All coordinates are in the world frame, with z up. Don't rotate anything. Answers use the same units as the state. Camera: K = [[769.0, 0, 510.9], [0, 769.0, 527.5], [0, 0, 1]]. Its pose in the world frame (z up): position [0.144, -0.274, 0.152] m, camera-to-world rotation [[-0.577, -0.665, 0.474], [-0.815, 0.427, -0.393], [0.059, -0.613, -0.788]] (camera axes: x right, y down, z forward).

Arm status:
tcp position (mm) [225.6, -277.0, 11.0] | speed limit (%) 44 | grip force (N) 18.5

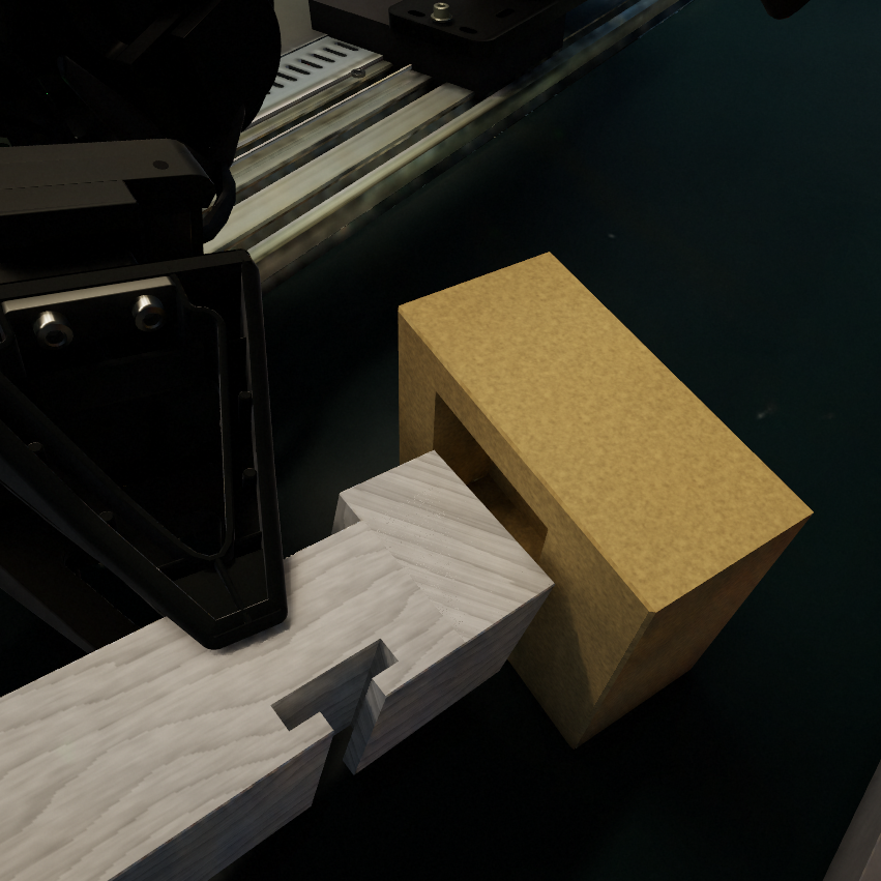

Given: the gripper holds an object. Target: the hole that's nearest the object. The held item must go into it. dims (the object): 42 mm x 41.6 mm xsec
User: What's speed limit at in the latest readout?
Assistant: 44%

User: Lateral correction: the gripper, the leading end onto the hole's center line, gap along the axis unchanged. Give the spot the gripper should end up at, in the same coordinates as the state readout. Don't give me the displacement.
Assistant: [233.5, -277.0, 17.0]
